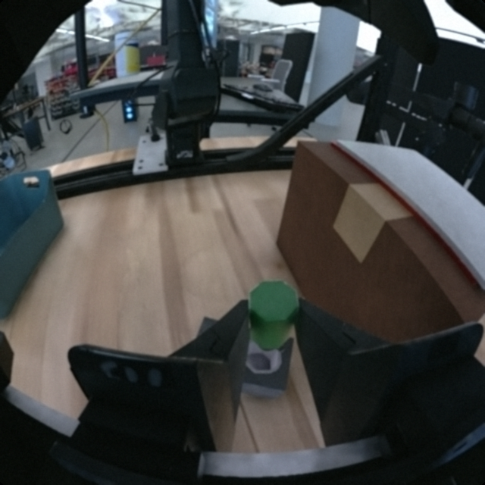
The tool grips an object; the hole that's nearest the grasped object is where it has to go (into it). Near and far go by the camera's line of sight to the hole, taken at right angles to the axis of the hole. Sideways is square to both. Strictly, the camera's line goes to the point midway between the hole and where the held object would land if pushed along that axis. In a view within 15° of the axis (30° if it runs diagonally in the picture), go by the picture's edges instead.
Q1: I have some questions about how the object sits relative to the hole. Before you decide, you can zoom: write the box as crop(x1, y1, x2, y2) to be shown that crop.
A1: crop(220, 270, 340, 390)
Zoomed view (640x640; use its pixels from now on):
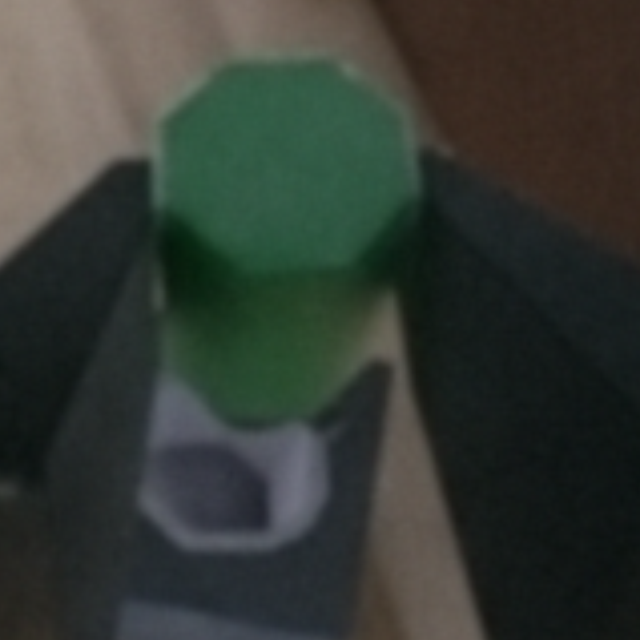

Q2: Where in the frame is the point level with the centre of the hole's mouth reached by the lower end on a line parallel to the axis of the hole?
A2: (228, 442)

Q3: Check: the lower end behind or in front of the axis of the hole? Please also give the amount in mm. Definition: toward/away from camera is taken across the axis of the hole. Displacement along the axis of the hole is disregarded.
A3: Behind, 1.5 mm

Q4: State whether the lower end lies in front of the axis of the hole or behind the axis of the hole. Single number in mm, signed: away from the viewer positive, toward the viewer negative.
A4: 1.5

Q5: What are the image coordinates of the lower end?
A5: (257, 378)

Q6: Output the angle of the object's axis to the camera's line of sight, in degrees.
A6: 22°

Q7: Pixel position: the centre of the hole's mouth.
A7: (225, 453)

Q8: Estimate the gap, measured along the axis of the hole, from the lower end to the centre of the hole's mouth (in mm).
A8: 22.3 mm

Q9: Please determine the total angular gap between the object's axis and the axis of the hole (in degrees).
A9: 6°
